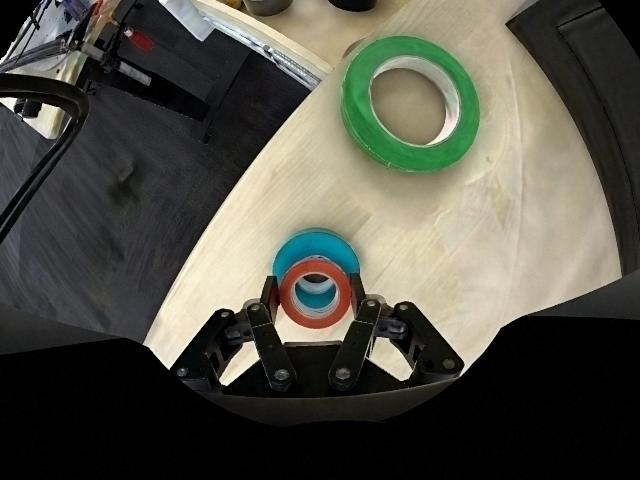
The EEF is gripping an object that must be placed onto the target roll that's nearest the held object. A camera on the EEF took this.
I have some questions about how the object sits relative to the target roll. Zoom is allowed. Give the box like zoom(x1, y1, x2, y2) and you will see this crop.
zoom(230, 190, 410, 370)
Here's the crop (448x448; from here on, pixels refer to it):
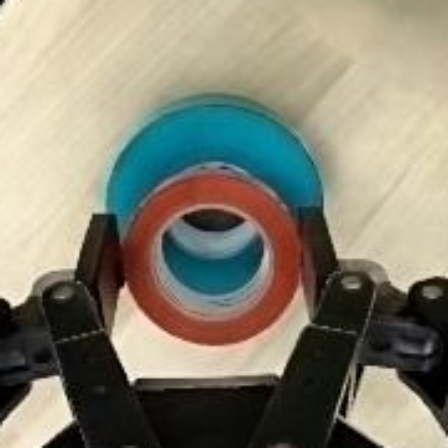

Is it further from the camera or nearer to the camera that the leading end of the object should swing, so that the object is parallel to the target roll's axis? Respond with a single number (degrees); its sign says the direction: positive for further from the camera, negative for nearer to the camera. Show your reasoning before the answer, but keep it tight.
If it were straight, the object would be seen about 26° from end-on
It's seen about 14° from end-on
Its rear end leans 26 - 14 = 12° nearer to the camera, so its leading end points further from the camera
Final answer: -12

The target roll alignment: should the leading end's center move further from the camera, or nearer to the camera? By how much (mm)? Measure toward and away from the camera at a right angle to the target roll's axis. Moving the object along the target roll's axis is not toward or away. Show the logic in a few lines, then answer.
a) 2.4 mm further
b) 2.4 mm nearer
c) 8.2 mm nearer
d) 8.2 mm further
Leading end at (213, 246), target roll at (214, 212)
Gap along the axis ≈ 9.2 mm
Pushed straight on, it lands at (213, 235)
Its miss has a component of 22.5 px further from the camera
Scale that way ≈ 2.76 px/mm
Offset = 22.5 / 2.76 = 8.2 mm
Final answer: c

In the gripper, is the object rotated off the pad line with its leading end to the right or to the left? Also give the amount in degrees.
Right, 1°

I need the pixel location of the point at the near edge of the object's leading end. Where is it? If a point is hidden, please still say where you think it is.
(216, 165)

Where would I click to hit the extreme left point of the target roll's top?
(104, 207)

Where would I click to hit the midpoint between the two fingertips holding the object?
(211, 230)

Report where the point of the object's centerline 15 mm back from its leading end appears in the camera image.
(212, 258)

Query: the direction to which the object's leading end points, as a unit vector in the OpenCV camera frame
[0.00, -0.04, 1.00]

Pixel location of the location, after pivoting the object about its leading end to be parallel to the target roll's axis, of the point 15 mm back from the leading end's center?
(212, 268)
